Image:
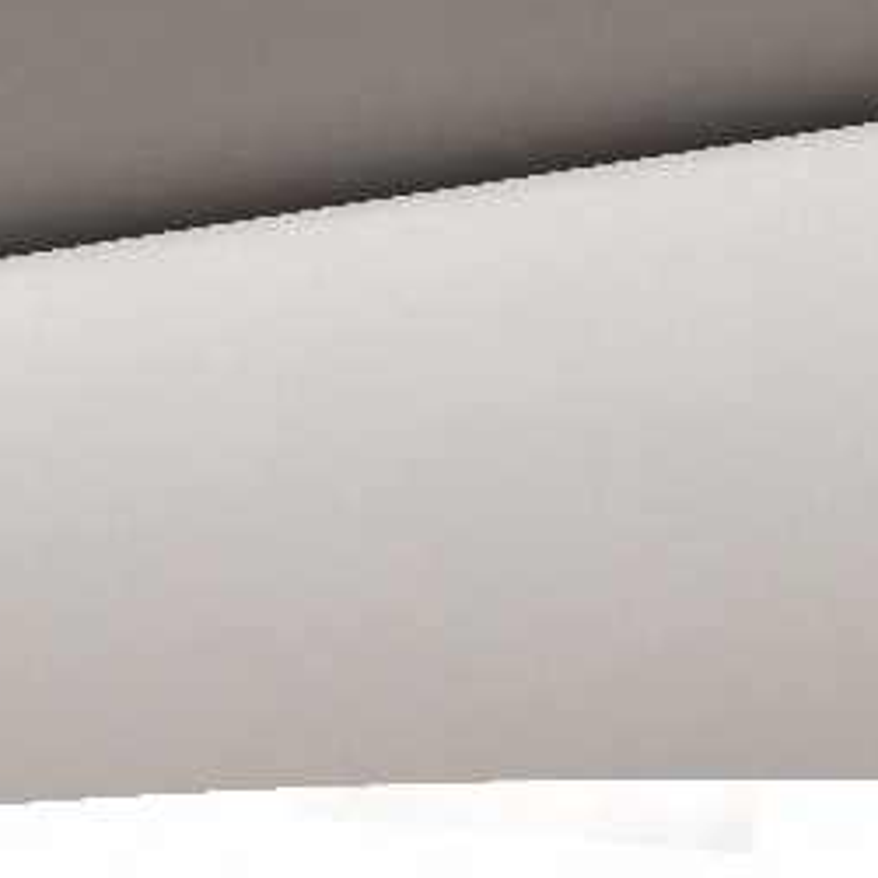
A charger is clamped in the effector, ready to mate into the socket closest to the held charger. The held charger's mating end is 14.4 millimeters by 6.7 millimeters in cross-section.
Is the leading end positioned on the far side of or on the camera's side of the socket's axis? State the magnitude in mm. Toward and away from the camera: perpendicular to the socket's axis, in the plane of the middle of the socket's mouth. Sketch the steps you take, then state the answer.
Leading end at x=471, y=815, socket at x=526, y=753
Gap along the axis ≈ 2.0 mm
Pushed straight in, it lands at x=465, y=870
Its miss has a component of 122.1 px towards the camera
Scale that way ≈ 21.63 px/mm
Offset = 122.1 / 21.63 = 5.6 mm
Answer: Camera's side, 5.6 mm

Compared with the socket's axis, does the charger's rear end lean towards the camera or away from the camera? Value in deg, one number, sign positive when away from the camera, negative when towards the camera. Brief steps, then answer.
If it were straight, the charger would be seen about 51° from end-on
It's seen about 61° from end-on
Its rear end leans 61 - 51 = 10° away from the camera, so its leading end points towards the camera
Answer: 10

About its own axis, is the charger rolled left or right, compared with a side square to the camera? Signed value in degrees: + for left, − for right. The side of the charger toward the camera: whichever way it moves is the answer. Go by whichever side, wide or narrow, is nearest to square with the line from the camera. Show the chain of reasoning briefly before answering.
Across its leading end, its midline runs from x=231, y=847 to x=705, y=783
Square to the camera, that would run from x=228, y=822 to x=714, y=807
So it's rolled about 12° right
Answer: -12

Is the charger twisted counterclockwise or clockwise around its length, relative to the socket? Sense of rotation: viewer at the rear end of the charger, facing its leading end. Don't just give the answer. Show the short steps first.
Across its leading end, its midline runs from x=231, y=847 to x=705, y=783
Matched to the socket, that would run from x=228, y=816 to x=715, y=813
So it's rolled about 14° counterclockwise
Answer: Counterclockwise

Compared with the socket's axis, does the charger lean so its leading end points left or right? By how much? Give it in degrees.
Right, 7 degrees

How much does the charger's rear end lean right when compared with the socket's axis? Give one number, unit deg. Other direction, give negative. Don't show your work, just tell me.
-7

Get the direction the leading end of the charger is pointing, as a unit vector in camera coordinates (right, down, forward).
[0.03, 0.96, 0.27]

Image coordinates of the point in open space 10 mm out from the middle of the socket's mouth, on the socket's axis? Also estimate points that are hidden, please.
x=553, y=481
